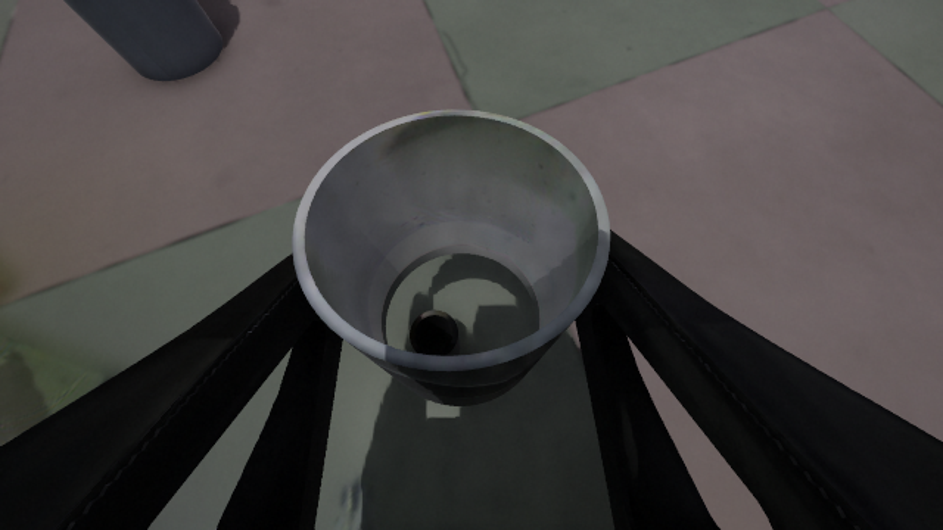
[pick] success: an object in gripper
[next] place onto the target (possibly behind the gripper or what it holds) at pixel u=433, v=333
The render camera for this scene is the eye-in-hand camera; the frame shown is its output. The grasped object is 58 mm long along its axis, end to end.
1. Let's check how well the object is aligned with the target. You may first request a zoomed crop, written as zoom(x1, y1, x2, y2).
zoom(310, 200, 590, 480)
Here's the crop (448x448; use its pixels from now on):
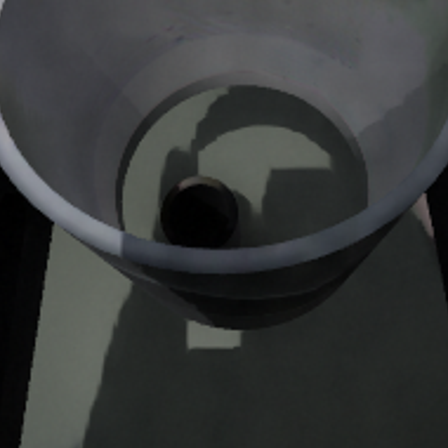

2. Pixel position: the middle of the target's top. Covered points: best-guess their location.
(199, 213)

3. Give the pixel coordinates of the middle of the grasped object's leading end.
(243, 189)

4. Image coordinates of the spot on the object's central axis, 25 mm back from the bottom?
(239, 140)

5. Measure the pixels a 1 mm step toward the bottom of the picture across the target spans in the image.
4.4

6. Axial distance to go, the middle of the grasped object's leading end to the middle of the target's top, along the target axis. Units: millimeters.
Unclear when looking along the axis: probably 9 to 22 mm. A look from the side would help.

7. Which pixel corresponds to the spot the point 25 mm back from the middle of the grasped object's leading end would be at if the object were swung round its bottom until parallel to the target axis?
(239, 155)

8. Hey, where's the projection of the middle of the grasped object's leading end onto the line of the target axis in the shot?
(192, 201)

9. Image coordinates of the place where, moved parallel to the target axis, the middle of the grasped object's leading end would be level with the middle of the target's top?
(244, 202)

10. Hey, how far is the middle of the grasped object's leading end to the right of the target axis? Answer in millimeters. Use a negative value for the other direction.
10.5

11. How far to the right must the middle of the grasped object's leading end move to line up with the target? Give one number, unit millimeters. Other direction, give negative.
-10.5

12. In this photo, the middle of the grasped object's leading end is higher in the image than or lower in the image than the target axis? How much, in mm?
2.6 mm higher

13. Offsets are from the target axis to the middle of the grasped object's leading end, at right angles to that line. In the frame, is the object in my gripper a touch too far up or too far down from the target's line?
up

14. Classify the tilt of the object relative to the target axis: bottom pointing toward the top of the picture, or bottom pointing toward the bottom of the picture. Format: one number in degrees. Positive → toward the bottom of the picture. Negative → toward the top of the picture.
6
